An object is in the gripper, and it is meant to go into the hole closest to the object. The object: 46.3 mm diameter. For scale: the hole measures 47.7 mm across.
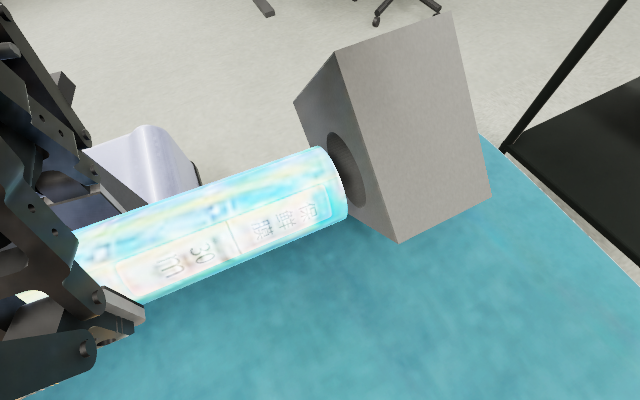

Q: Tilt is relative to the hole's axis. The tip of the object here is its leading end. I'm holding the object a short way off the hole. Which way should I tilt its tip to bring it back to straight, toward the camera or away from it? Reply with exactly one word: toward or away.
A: toward
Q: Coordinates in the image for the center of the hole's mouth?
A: (344, 171)
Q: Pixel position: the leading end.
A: (329, 183)
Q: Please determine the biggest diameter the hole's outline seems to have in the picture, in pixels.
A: 83
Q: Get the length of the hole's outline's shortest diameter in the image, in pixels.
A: 24
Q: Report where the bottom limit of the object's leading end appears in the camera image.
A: (343, 219)
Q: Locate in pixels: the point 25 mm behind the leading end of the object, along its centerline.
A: (290, 198)
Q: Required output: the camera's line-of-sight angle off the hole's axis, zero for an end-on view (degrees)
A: 73
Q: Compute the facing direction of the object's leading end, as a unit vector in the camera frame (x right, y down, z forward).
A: [0.90, -0.36, 0.23]
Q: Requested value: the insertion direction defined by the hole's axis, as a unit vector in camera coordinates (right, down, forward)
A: [0.90, -0.40, 0.17]
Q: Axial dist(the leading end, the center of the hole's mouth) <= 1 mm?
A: no
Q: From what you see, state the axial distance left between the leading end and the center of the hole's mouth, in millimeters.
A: 9.9
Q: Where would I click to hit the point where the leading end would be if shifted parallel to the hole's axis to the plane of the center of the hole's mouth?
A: (344, 176)
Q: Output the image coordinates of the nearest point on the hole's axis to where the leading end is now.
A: (329, 177)
